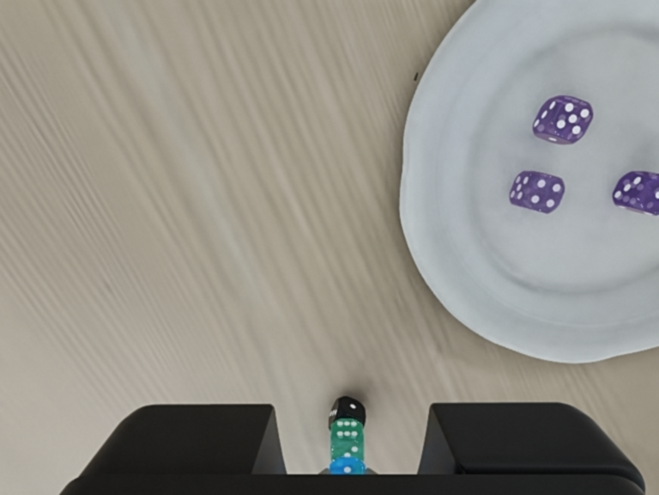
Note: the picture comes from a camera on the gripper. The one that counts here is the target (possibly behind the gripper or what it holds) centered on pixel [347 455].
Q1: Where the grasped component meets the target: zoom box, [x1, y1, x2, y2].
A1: [310, 395, 410, 495]
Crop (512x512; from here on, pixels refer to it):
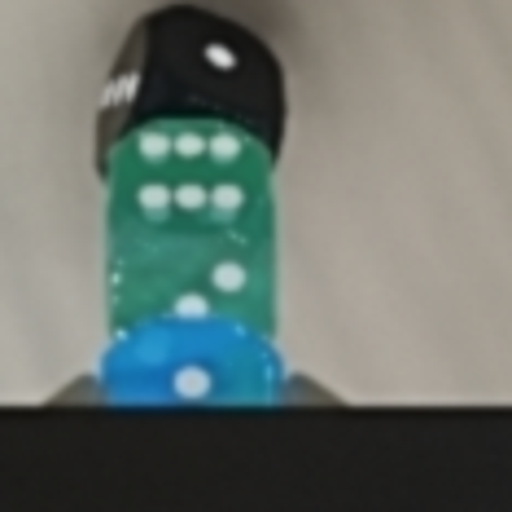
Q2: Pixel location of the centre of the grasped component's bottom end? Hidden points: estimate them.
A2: (191, 383)
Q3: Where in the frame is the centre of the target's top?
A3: (192, 308)
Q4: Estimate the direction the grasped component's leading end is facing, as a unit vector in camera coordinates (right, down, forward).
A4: [0.03, -0.22, 0.97]
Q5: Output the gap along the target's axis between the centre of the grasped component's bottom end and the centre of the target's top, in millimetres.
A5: 5.4 mm
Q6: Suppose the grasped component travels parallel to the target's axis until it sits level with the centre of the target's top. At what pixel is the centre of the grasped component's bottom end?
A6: (189, 326)
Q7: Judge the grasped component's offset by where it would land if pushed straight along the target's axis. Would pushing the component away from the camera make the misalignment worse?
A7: Yes
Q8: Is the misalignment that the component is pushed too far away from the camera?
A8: Yes
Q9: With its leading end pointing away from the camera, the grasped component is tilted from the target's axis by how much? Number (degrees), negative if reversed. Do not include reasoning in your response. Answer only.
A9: 0
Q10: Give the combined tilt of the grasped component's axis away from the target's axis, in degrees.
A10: 0 degrees
